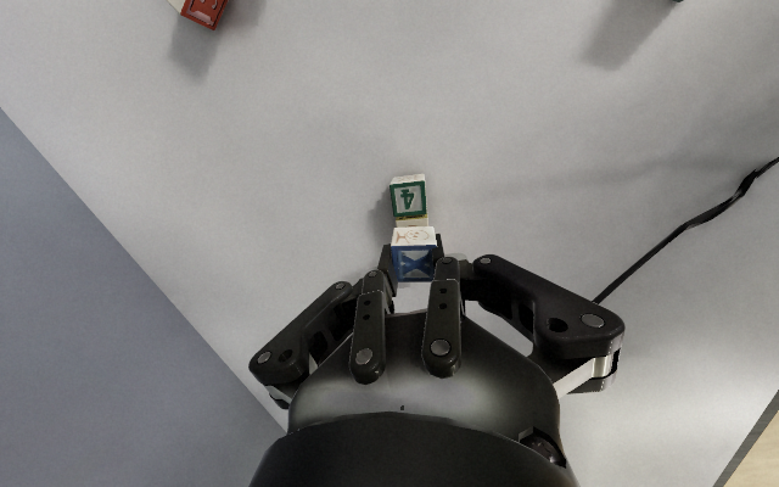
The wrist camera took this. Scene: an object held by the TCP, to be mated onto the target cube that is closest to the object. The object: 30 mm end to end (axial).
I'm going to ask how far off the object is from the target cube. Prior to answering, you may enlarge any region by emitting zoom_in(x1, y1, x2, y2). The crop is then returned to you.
zoom_in(350, 160, 480, 290)
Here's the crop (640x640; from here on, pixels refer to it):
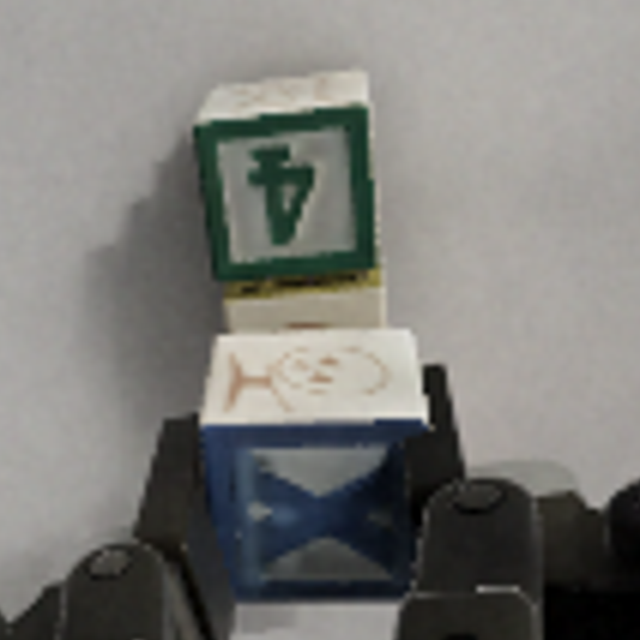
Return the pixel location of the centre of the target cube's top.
[305, 332]
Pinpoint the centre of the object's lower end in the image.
[315, 413]
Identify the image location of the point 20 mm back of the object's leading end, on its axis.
[315, 478]
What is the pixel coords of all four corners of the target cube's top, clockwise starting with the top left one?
[219, 300], [384, 283], [391, 363], [231, 378]
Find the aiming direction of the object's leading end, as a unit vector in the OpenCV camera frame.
[0.10, -0.46, 0.88]
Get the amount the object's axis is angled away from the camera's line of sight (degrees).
27°
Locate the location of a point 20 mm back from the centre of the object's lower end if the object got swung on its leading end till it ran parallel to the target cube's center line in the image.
[313, 476]
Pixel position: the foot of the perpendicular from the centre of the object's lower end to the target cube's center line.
[300, 412]
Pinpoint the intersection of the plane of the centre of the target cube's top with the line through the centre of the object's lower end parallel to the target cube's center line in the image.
[318, 333]
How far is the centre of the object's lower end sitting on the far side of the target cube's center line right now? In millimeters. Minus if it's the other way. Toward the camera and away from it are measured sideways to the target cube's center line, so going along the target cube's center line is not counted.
0.1
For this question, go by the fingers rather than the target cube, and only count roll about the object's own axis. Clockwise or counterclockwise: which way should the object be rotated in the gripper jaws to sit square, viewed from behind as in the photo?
Counterclockwise
